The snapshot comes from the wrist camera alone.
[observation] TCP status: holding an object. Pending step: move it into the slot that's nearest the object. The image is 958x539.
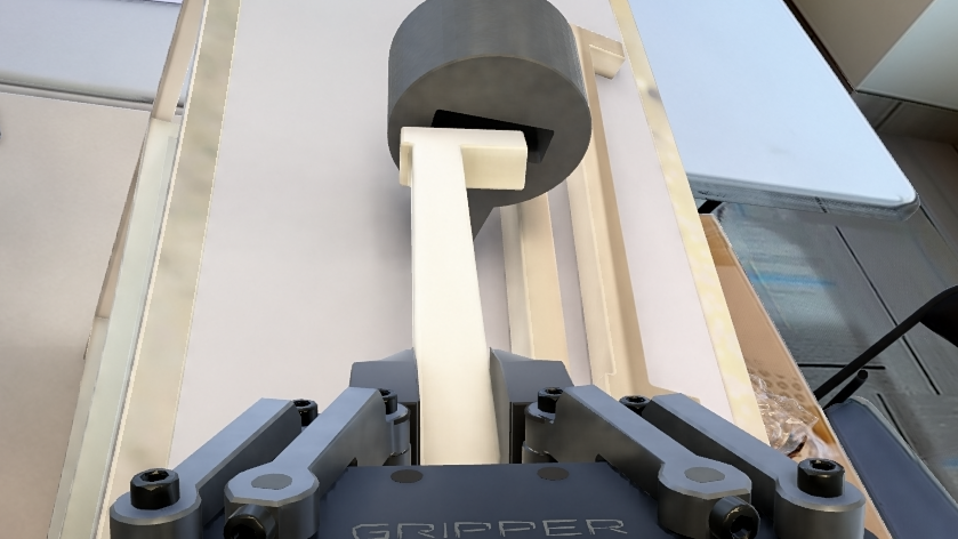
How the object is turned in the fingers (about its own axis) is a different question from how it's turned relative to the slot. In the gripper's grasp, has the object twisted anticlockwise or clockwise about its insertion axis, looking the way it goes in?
Clockwise

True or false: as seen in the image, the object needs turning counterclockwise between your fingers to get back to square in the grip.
True

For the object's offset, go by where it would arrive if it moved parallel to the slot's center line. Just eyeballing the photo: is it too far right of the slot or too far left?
It's too far left.

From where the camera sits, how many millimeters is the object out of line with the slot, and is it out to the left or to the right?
10.4 mm, to the left

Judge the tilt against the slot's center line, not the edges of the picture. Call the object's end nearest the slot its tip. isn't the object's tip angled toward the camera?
no

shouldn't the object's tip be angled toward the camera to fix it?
yes

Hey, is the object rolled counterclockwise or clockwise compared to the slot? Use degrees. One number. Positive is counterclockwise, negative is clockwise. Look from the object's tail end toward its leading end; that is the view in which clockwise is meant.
11

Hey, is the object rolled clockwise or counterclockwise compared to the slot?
counterclockwise

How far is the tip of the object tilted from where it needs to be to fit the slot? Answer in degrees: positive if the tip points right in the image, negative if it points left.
-2°

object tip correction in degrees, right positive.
2

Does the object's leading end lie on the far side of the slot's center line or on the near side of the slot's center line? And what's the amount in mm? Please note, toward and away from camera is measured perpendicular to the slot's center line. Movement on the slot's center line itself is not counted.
far side, 0.1 mm

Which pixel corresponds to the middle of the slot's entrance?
(489, 137)

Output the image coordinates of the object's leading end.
(461, 149)

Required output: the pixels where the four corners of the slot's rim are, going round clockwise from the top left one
(436, 108), (555, 130), (540, 164), (424, 144)

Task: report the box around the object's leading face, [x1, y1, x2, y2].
[399, 125, 523, 172]

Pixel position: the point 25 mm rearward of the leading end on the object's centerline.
(464, 178)

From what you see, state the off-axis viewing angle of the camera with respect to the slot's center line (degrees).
42°

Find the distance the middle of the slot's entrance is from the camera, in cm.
35.5 cm

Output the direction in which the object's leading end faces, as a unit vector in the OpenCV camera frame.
[-0.05, -0.44, 0.90]

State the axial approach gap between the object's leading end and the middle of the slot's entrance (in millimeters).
4.9 mm

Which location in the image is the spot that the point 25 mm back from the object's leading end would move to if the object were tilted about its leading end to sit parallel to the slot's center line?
(464, 199)

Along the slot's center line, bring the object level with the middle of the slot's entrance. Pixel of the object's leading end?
(460, 139)
